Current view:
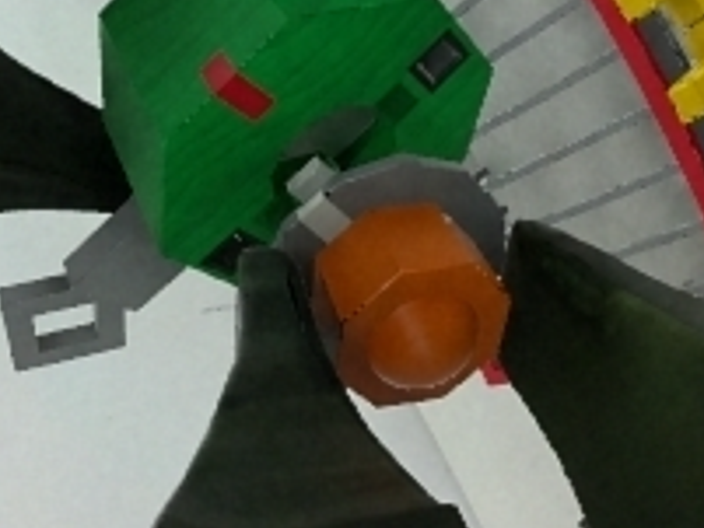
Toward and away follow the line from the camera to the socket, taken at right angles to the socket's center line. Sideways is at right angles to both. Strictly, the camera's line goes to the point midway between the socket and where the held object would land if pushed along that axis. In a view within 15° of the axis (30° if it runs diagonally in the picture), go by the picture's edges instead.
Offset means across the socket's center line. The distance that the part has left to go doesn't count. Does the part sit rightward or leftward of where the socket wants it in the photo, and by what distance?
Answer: Leftward, 2.2 mm
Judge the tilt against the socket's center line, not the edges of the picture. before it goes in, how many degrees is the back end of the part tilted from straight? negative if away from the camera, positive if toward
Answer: +20°
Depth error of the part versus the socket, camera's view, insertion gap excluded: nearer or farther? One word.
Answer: farther
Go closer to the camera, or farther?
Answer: Closer.
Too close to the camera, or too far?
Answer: Too far.
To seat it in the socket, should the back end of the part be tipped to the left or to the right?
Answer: right
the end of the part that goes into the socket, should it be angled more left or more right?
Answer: left
